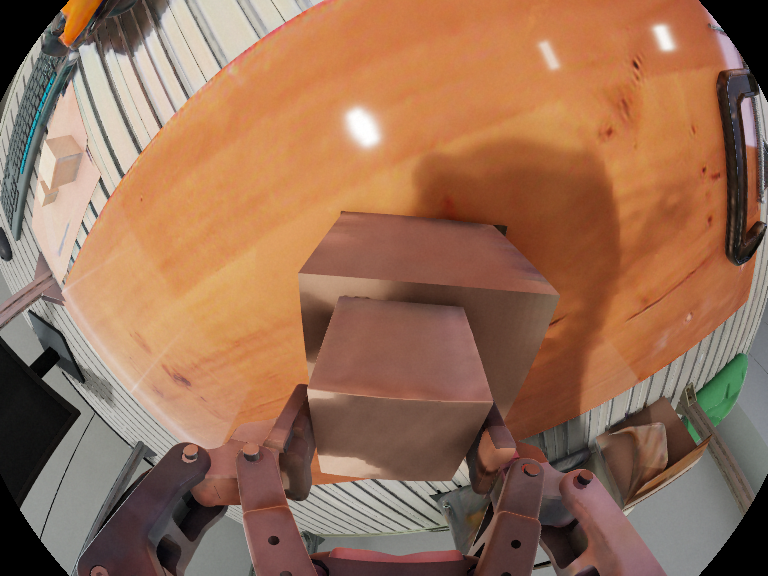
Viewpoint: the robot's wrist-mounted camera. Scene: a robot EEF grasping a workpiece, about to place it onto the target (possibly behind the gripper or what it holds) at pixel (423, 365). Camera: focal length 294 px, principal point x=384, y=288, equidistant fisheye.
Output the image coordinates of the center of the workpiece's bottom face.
x=395, y=350
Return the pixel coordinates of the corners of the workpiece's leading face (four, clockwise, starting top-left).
x=339, y=295, x=463, y=306, x=440, y=391, x=340, y=383
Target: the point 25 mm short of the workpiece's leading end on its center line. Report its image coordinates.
x=394, y=385
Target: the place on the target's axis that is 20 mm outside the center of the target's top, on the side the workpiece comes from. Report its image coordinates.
x=426, y=393
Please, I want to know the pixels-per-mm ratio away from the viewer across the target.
1.3
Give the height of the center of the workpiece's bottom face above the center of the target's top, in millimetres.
1.0
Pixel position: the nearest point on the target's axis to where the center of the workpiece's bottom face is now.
x=423, y=367
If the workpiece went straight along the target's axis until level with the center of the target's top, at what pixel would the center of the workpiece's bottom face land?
x=395, y=348
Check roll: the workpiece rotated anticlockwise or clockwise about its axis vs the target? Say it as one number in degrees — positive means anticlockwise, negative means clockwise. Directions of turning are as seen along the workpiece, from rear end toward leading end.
-0.6
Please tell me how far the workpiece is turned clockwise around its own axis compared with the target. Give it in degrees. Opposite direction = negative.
0.6
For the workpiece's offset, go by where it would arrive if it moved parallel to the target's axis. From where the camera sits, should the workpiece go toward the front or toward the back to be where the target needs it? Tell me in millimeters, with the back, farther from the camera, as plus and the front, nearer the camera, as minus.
+13.2 mm
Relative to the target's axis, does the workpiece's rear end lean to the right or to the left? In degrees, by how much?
0.1 deg left
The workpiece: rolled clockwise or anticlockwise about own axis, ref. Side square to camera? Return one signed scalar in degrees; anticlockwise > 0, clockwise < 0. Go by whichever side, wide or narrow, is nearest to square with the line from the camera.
-4.7
